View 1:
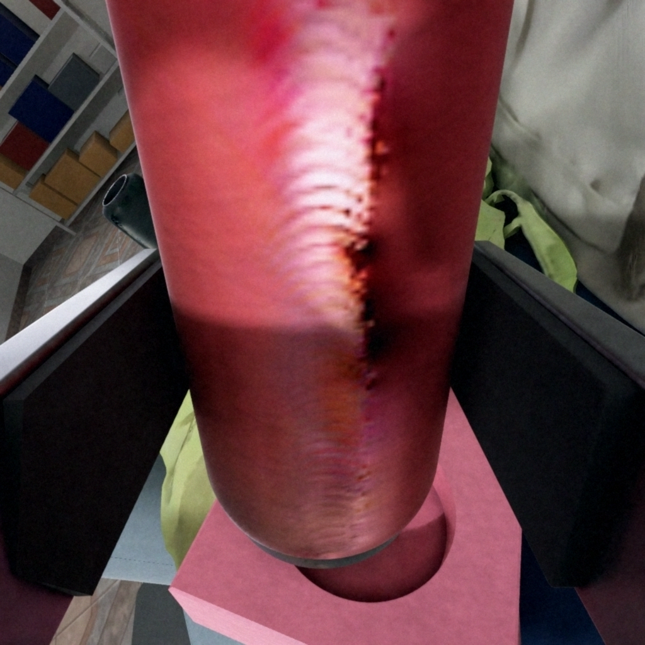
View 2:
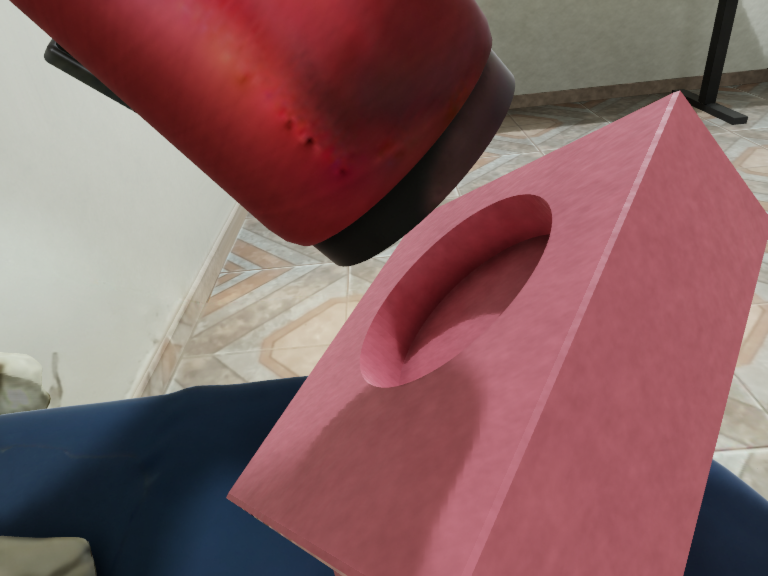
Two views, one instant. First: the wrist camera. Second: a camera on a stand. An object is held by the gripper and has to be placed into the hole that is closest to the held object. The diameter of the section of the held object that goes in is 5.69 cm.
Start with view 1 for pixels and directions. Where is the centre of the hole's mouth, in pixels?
(363, 498)

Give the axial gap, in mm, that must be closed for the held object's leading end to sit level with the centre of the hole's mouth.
25.8 mm

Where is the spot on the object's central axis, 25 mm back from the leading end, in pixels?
(321, 410)

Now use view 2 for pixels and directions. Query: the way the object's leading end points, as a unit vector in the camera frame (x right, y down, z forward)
[0.71, 0.59, 0.38]

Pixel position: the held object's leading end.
(413, 167)

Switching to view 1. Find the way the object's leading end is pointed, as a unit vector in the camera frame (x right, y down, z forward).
[0.01, 0.77, 0.64]

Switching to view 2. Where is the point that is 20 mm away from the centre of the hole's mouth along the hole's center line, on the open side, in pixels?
(386, 226)

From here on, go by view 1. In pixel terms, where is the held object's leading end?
(322, 469)

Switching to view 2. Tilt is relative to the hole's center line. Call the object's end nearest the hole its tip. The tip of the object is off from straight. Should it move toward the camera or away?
toward

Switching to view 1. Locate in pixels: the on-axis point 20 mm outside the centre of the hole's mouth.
(369, 468)

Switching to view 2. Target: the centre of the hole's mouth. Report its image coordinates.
(446, 285)

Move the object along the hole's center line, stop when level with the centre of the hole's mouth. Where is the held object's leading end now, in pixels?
(493, 251)

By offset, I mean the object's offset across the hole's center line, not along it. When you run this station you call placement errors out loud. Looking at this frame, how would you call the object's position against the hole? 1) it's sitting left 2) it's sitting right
2

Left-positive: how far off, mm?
-12.9 mm

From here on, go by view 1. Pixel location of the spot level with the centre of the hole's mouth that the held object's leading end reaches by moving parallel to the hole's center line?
(321, 508)

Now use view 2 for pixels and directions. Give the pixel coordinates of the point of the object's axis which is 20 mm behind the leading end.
(341, 97)

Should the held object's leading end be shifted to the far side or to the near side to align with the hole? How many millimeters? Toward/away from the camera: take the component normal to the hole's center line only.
5.0 mm to the far side

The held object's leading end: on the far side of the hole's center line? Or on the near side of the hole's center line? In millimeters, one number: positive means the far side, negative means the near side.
-5.0

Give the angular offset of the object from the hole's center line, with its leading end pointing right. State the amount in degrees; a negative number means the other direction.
2

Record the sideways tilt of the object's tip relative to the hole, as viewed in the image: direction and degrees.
Right, 2°

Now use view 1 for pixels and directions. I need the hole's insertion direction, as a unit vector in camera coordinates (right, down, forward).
[-0.01, 0.70, 0.71]

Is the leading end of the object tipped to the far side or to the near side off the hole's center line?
near side

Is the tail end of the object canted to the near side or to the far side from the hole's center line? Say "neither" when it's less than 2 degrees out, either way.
far side
